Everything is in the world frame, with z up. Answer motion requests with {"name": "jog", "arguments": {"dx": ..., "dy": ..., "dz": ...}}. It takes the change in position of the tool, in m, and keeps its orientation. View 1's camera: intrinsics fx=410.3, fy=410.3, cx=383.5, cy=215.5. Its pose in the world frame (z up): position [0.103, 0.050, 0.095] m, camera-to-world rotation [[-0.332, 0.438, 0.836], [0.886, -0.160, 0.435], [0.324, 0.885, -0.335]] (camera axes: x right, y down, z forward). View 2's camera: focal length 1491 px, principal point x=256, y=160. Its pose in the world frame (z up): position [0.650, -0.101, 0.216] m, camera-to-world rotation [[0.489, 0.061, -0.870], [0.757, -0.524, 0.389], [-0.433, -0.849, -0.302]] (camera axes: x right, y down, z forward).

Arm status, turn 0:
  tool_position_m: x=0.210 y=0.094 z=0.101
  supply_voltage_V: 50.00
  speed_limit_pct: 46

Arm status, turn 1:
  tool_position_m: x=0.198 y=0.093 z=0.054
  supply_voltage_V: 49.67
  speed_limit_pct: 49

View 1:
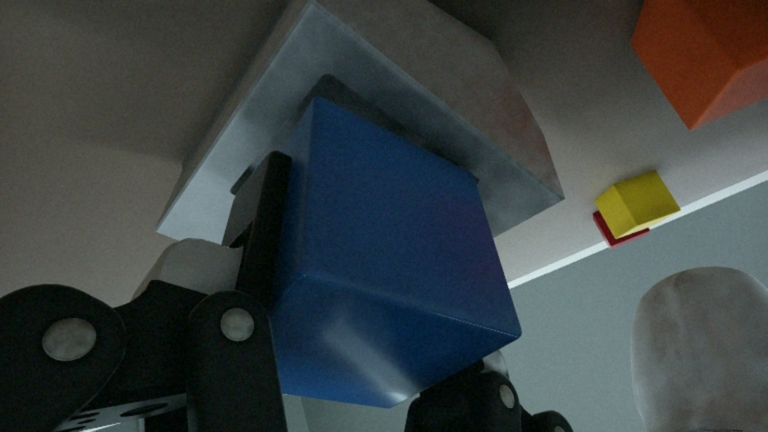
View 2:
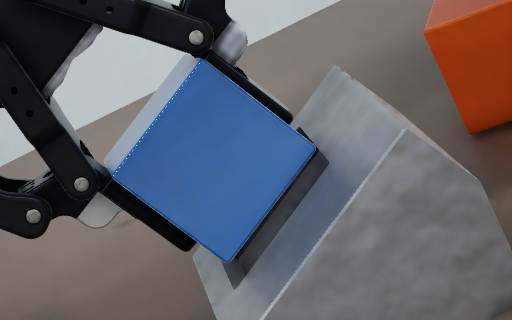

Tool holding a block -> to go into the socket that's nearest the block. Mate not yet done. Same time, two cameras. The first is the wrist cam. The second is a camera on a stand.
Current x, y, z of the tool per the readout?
x=0.198 y=0.093 z=0.054
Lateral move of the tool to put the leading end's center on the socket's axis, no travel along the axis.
{"name": "jog", "arguments": {"dx": 0.000, "dy": -0.001, "dz": 0.000}}
